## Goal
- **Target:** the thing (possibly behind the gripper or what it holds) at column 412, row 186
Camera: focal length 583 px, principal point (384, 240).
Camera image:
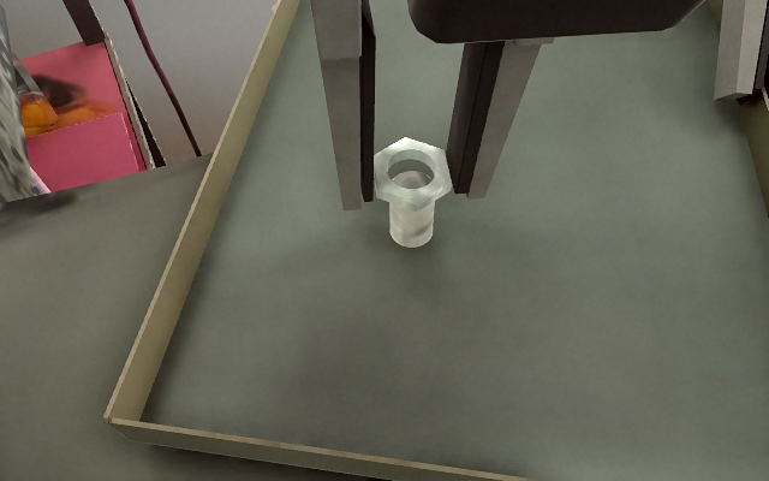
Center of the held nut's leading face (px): (410, 178)
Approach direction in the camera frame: [0.02, 0.58, 0.82]
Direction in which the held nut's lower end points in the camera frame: [-0.02, 0.51, 0.86]
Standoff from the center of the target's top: 1.9 mm
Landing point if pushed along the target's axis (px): (410, 183)
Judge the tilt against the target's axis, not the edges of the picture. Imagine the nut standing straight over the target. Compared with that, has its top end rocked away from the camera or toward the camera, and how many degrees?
Toward the camera, 4.4 degrees.
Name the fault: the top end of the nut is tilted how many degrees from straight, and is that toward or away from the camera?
4.4 degrees toward the camera
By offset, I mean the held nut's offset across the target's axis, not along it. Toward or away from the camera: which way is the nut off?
Away from the camera
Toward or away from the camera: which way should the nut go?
Toward the camera
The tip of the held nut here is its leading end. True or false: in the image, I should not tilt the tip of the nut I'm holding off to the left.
True
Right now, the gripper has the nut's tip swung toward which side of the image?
Left
